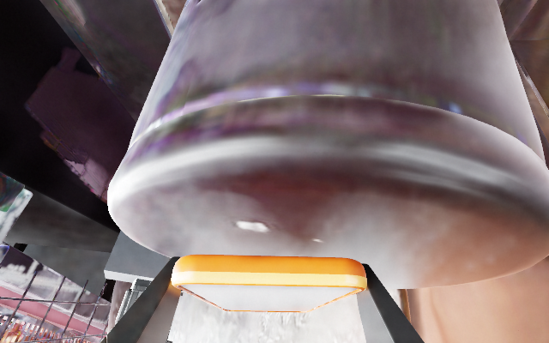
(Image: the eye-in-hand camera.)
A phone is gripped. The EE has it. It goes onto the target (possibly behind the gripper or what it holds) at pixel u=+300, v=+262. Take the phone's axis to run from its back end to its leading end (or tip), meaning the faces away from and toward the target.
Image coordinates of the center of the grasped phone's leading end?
(268, 284)
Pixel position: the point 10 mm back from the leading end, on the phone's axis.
(267, 301)
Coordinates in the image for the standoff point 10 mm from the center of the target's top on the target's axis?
(299, 276)
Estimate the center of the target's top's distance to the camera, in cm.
21.7 cm
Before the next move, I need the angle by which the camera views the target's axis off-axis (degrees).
78.7°
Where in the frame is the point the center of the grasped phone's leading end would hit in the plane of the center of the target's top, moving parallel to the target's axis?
(271, 251)
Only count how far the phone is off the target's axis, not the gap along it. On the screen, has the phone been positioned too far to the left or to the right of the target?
It has been positioned too far to the left.
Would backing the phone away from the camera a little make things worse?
No
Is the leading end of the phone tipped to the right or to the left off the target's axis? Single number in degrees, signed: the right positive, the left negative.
-5.5
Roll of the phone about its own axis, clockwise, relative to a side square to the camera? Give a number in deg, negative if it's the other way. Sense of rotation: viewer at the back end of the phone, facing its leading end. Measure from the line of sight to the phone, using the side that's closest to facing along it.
0.6
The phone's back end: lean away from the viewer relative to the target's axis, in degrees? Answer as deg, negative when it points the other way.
-1.3
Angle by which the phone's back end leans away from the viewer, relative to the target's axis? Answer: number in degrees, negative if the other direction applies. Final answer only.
-1.3
